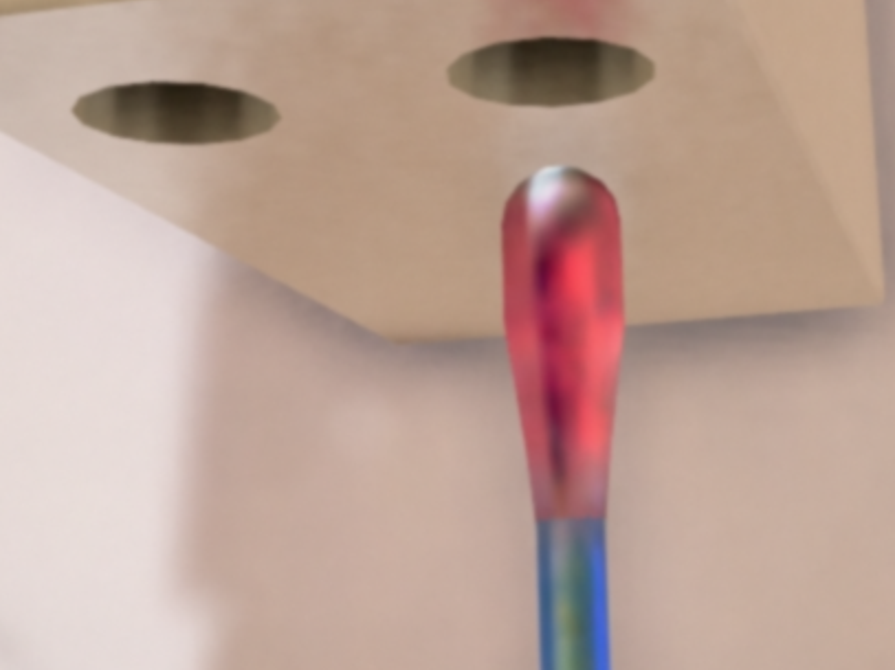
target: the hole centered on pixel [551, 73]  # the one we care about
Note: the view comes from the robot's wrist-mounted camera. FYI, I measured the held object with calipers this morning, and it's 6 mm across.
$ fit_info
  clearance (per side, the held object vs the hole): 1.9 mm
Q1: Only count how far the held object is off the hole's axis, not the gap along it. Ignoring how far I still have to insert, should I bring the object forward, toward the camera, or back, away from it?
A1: I should bring it forward.
